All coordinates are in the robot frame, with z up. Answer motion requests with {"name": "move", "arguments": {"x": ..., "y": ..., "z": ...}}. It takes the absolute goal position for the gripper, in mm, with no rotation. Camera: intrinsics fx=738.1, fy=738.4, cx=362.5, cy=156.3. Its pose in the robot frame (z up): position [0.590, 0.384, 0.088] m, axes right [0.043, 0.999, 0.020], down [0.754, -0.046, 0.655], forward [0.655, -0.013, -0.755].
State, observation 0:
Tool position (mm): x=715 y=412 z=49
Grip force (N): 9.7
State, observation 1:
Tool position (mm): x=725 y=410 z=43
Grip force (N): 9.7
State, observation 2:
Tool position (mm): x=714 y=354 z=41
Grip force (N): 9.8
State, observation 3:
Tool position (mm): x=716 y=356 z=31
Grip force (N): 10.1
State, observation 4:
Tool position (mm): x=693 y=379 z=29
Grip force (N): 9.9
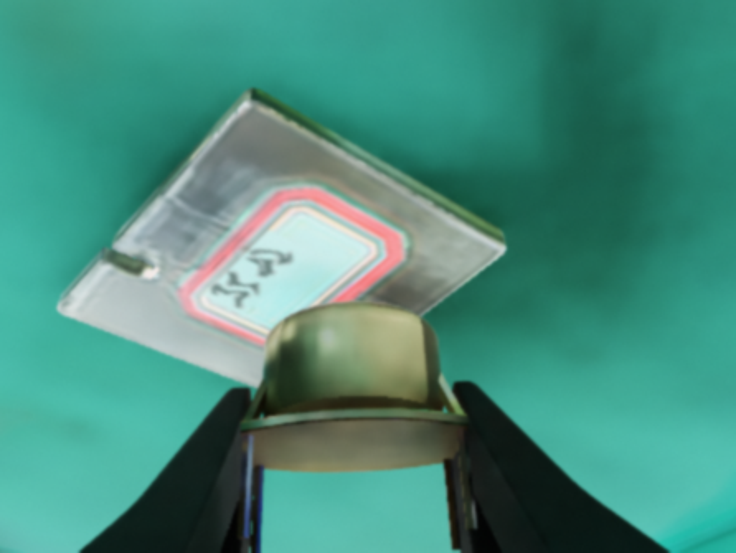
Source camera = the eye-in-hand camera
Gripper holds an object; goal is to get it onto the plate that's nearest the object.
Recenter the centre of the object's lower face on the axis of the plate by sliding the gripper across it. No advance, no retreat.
{"name": "move", "arguments": {"x": 693, "y": 366, "z": 29}}
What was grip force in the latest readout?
9.9 N
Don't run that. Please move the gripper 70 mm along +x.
{"name": "move", "arguments": {"x": 763, "y": 379, "z": 29}}
